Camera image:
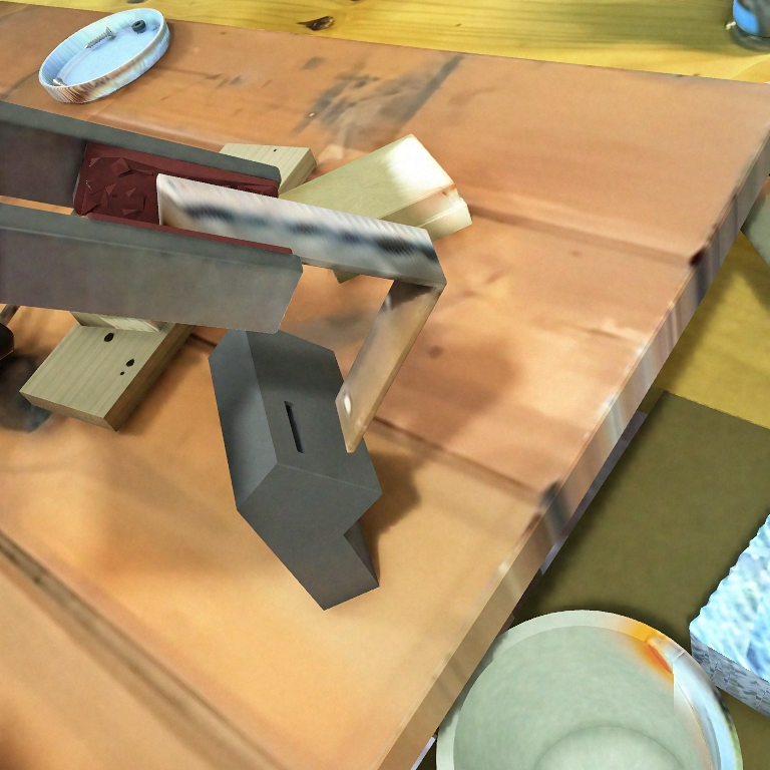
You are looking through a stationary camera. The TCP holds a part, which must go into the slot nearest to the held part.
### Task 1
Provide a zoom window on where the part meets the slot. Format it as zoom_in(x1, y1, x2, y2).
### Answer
zoom_in(210, 170, 570, 530)
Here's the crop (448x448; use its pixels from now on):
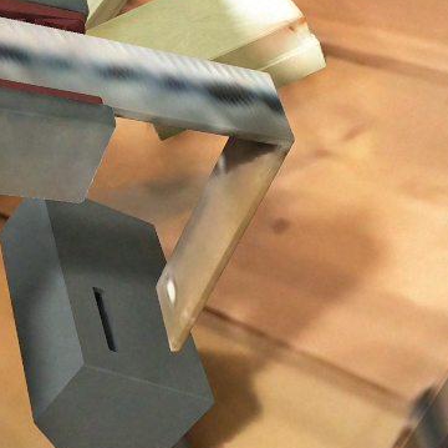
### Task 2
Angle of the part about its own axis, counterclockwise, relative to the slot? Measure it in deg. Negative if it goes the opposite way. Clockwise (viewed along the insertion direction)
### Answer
-0.1
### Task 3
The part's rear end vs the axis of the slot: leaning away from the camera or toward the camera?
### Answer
Toward
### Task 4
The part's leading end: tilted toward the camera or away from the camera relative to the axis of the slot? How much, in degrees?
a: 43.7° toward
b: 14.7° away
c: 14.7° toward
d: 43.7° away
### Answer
b
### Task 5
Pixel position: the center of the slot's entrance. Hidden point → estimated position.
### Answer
(107, 319)
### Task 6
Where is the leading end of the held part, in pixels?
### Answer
(166, 318)
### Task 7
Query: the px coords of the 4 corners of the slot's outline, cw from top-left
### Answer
(92, 286), (105, 290), (123, 354), (109, 350)
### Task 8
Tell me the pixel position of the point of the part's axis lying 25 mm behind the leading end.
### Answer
(209, 244)
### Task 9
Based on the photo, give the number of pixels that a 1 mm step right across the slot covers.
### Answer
4.4
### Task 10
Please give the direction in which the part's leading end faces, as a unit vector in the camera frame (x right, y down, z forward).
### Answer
[-0.39, 0.65, 0.65]
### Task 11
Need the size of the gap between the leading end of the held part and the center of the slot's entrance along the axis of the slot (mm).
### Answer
9.6
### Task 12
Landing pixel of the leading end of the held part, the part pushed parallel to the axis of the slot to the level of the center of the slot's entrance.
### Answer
(142, 346)
